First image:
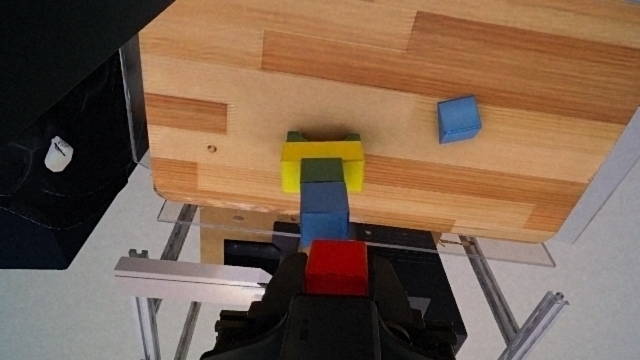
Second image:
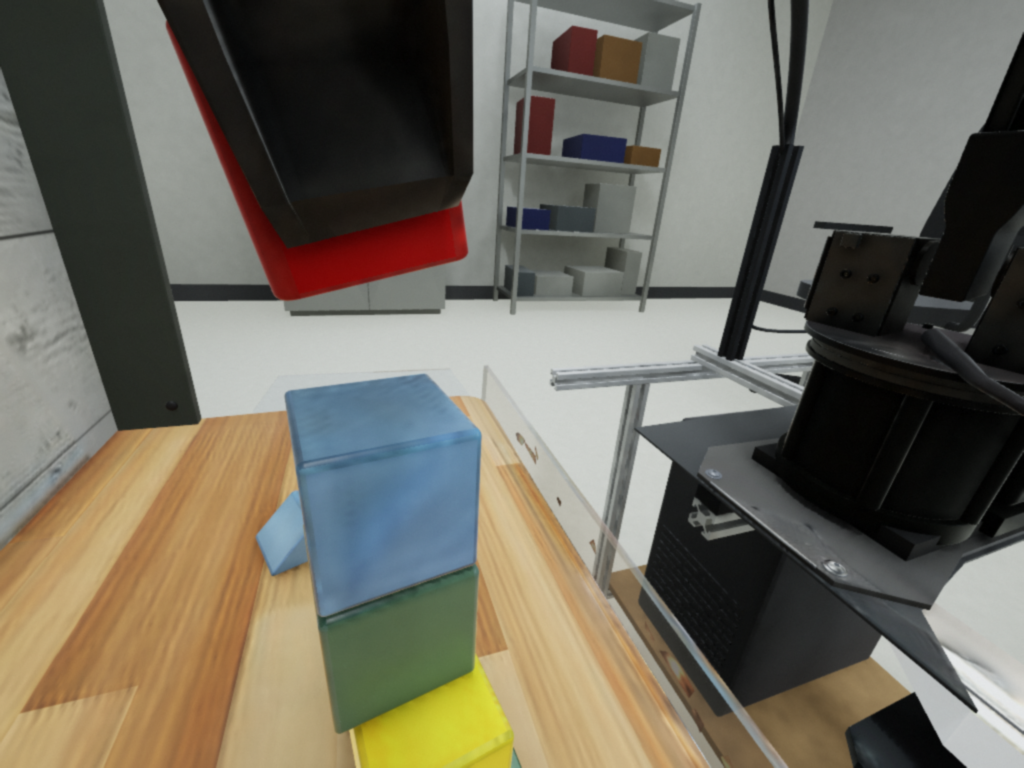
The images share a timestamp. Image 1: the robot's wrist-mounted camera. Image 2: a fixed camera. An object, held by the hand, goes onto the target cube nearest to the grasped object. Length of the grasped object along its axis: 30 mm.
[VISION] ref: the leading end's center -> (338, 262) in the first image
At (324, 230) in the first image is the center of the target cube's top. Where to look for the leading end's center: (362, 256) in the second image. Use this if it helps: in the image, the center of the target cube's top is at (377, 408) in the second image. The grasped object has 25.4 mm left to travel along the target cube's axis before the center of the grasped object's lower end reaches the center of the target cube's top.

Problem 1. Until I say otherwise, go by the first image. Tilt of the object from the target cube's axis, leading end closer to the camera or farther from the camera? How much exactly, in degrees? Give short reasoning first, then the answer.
If it were straight, the object would be seen about 47° from end-on
It's seen about 34° from end-on
Its tail end leans 47 - 34 = 13° closer to the camera, so its leading end points farther from the camera
So: Farther, 13 degrees
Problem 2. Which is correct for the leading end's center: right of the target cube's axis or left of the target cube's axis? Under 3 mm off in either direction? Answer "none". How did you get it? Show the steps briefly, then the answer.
Leading end at (338, 262), target cube at (324, 230)
Gap along the axis ≈ 25.4 mm
Pushed straight on, it lands at (336, 230)
Its miss has a component of 11.1 px right
Scale that way ≈ 1.68 px/mm
Offset = 11.1 / 1.68 = 6.6 mm
So: Right
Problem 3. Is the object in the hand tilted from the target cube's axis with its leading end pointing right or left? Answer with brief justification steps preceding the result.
Leading end at (338, 262)
20 mm back along its center line: (336, 285)
If it were straight, that would be at (340, 292)
The difference has a component of 3.3 px left
At about 2.01 px/mm, that's 3.3 / 2.01 = 1.6 mm
Its tail end leans asin(1.6 / 20) = 5° that way, so its leading end points right
So: Right
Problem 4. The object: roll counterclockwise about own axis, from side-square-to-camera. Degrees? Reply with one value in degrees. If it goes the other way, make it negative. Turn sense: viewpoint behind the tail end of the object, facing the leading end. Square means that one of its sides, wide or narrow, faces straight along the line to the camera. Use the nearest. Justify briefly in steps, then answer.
Across its leading end, its midline runs from (311, 261) to (365, 263)
Square to the camera, that would run from (311, 260) to (365, 264)
So it's rolled about 2° counterclockwise
So: 2
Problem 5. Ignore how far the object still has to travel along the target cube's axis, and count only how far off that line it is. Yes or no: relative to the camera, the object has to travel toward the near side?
Yes
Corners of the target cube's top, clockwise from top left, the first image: (299, 212), (350, 211), (348, 247), (301, 248)
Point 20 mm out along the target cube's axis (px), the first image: (325, 255)
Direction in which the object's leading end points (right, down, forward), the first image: [0.08, -0.38, 0.92]
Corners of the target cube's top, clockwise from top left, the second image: (282, 388), (428, 370), (484, 430), (294, 469)
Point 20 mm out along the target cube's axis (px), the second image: (370, 297)
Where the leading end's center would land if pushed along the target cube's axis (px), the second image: (371, 393)
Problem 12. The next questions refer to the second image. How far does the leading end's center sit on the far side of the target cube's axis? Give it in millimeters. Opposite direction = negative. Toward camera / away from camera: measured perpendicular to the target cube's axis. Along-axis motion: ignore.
6.6
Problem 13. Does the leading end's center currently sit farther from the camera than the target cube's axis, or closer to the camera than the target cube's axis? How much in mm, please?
Farther, 6.6 mm
